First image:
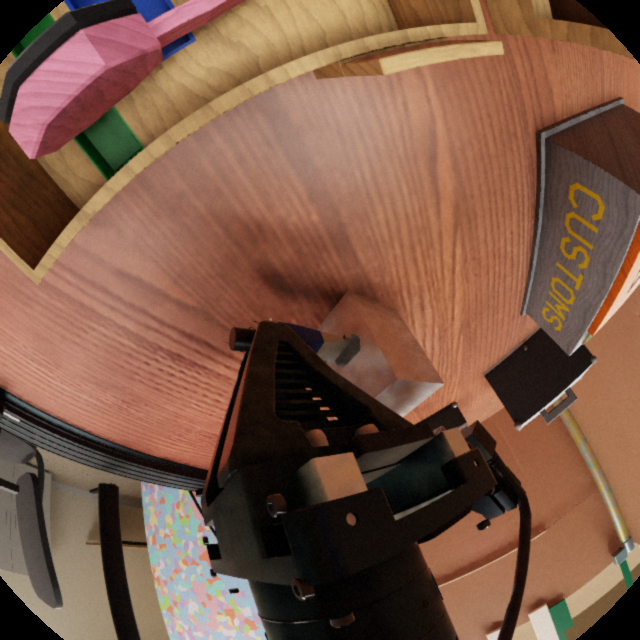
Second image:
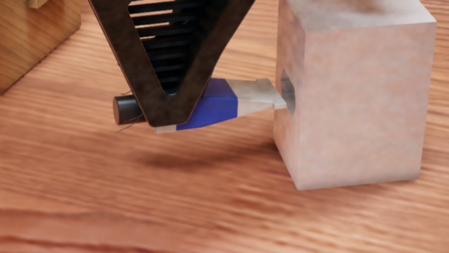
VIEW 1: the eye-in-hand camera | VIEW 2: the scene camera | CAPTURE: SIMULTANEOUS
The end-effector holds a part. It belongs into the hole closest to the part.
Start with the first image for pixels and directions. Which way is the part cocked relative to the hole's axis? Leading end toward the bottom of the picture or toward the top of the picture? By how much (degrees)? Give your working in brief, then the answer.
Leading end at (342, 349)
50 mm back along its center line: (259, 341)
If it were straight, that would be at (263, 333)
The difference has a component of 9.1 px toward the bottom of the picture
At about 2.1 px/mm, that's 9.1 / 2.1 = 4.3 mm
Its back end leans asin(4.3 / 50) = 5° that way, so its leading end points toward the top of the picture
So: 5° up
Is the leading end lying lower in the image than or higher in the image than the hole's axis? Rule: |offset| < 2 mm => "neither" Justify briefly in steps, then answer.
Leading end at (342, 349), hole at (347, 351)
Gap along the axis ≈ 4.3 mm
Pushed straight in, it lands at (347, 350)
Its miss has a component of 0.6 px toward the top of the picture
Scale that way ≈ 1.72 px/mm
Offset = 0.6 / 1.72 = 0.3 mm
So: neither
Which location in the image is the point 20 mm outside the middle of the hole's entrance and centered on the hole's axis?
(320, 345)
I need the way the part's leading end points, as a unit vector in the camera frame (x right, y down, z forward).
[0.83, 0.13, 0.55]
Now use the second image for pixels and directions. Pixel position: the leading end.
(277, 92)
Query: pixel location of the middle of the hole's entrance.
(288, 92)
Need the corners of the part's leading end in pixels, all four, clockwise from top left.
(268, 77), (286, 103), (286, 108), (267, 82)
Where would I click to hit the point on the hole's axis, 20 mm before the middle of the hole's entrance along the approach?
(237, 96)
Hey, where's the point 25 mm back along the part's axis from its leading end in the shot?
(215, 99)
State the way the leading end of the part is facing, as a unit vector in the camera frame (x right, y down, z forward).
[0.95, -0.11, 0.28]
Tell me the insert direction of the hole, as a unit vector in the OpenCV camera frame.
[0.98, -0.09, 0.18]
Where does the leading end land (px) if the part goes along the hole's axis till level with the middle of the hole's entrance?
(287, 91)
